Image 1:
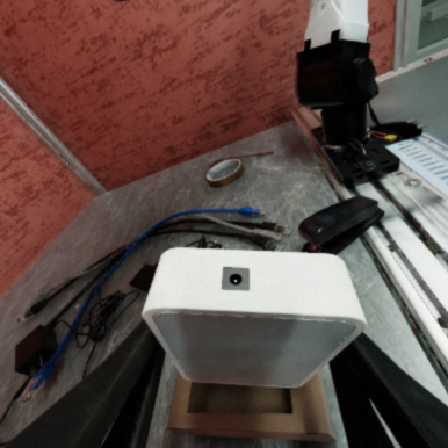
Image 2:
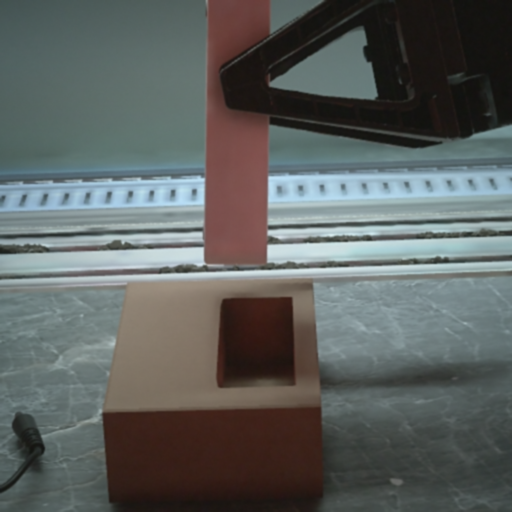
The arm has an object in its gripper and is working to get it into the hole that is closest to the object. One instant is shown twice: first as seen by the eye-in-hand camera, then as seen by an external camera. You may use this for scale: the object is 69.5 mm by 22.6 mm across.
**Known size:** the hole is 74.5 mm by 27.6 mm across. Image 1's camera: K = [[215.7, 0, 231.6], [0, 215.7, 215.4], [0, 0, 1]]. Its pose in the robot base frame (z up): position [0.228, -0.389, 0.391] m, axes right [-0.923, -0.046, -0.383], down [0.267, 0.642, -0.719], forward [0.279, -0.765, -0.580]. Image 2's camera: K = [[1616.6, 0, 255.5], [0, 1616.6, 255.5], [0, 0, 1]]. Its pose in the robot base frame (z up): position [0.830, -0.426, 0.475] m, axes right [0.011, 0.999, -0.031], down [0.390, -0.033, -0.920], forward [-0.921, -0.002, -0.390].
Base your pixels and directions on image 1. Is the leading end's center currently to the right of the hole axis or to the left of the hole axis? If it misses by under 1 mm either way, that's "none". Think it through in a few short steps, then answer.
Leading end at (242, 363), hole at (236, 386)
Gap along the axis ≈ 24.3 mm
Pushed straight in, it lands at (254, 374)
Its miss has a component of 18.2 px right
Scale that way ≈ 1.35 px/mm
Offset = 18.2 / 1.35 = 13.5 mm
Answer: right

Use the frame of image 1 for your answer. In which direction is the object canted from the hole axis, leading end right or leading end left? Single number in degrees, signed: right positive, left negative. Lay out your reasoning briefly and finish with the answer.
Leading end at (242, 363)
50 mm back along its center line: (245, 335)
If it were straight, that would be at (206, 331)
The difference has a component of 36.4 px right
At about 1.89 px/mm, that's 36.4 / 1.89 = 19.3 mm
Its tail end leans asin(19.3 / 50) = 23° that way, so its leading end points left
Answer: -23

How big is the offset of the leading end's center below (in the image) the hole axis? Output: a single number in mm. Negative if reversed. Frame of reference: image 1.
-5.5

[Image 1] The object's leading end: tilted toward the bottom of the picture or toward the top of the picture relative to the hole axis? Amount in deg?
up, 4 degrees

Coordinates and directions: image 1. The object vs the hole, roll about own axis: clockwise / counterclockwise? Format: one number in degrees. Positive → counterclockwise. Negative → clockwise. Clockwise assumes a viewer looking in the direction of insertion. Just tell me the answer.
0

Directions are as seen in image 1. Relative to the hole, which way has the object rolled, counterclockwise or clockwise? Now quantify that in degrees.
0 degrees
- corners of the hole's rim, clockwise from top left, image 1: (194, 366), (287, 360), (293, 413), (186, 412)
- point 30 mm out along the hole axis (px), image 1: (218, 374)
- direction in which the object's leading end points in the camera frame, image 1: [0.00, 0.73, 0.68]
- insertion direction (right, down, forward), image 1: [0.38, 0.72, 0.58]
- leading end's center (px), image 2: (236, 264)
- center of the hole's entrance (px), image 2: (256, 339)
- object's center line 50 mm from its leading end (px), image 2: (238, 128)
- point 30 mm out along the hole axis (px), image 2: (253, 264)
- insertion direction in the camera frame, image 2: [0.03, 0.92, 0.39]
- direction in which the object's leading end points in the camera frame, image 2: [-0.01, 1.00, 0.00]
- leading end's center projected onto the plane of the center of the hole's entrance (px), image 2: (239, 324)
